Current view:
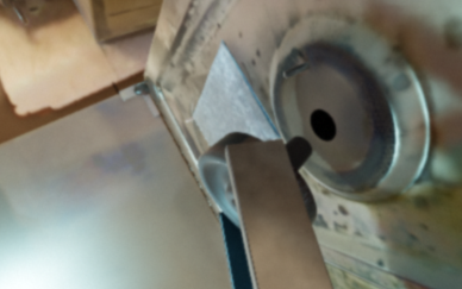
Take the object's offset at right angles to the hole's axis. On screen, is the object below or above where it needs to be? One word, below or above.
below
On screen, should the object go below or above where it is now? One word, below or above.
above
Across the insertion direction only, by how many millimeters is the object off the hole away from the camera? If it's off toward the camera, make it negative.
-2 mm
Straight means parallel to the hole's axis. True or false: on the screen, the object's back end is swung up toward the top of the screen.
False
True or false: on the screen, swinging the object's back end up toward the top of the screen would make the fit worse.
False
